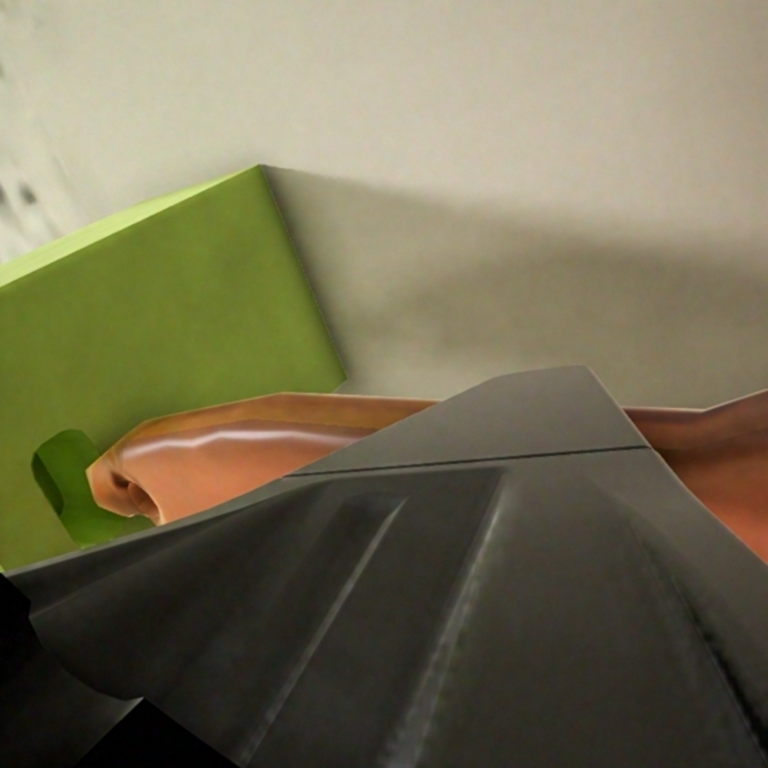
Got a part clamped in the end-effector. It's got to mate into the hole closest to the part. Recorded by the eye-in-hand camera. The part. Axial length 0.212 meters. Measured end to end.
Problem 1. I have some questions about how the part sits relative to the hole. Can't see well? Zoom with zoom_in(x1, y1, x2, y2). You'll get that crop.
zoom_in(0, 290, 380, 670)
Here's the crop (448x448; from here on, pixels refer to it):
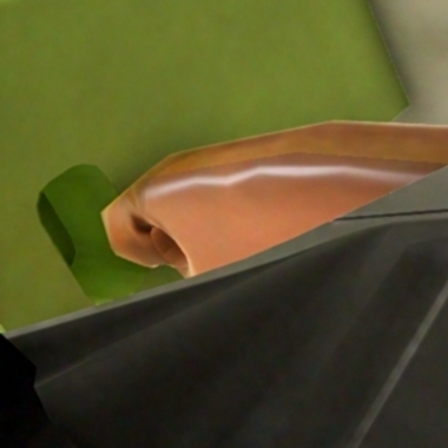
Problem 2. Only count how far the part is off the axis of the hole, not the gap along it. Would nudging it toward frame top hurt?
Yes
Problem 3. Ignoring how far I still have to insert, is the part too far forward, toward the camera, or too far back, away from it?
It's too far back.
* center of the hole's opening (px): (96, 235)
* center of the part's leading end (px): (115, 216)
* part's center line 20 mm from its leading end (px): (191, 221)
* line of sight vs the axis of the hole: 30.1°
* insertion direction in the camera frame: [-0.78, 0.03, 0.62]
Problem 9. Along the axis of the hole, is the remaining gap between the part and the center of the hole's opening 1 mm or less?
yes
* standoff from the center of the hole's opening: 0.4 mm
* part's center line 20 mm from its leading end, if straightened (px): (189, 221)
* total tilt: 0.7°
